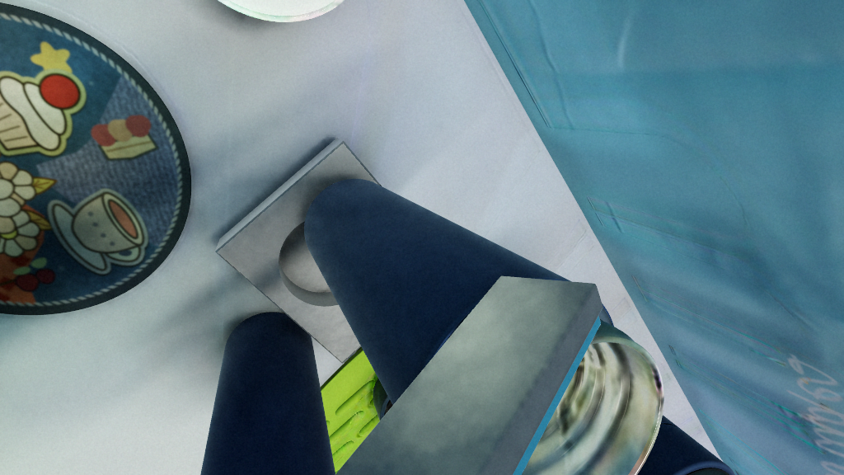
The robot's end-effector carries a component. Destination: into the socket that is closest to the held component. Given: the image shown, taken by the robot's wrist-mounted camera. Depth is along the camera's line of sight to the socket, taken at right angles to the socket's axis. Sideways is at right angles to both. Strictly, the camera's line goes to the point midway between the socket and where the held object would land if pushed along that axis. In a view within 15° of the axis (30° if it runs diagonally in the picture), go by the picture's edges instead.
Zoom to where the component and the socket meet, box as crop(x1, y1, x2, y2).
crop(200, 95, 580, 475)
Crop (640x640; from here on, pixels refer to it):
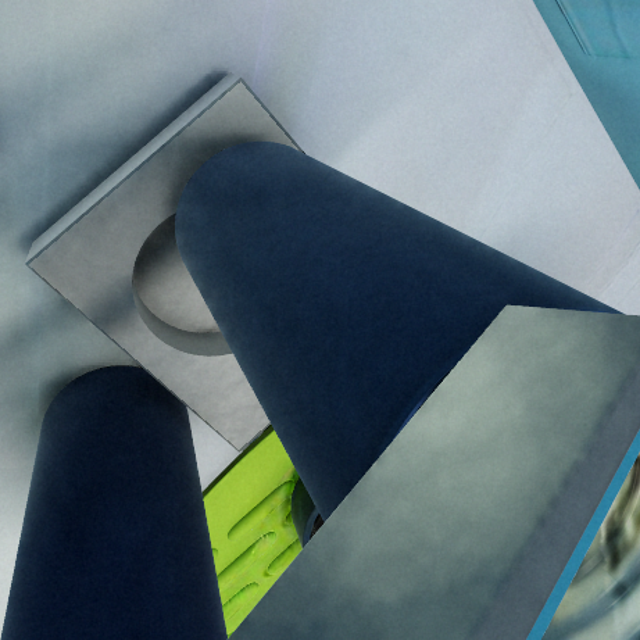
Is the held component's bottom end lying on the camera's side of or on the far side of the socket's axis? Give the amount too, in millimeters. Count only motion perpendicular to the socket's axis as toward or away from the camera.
20 mm to the camera's side
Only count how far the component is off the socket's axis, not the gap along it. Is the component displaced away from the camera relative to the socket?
No
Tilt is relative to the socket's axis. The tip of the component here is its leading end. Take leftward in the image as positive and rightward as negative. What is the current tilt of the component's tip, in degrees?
4°
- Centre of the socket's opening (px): (217, 281)
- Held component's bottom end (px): (258, 222)
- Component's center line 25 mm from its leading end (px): (275, 238)
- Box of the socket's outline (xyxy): [132, 202, 296, 356]
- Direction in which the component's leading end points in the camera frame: [-0.38, -0.25, 0.89]
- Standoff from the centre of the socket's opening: 17 mm
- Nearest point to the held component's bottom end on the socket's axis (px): (222, 294)
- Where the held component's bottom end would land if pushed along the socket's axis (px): (251, 212)
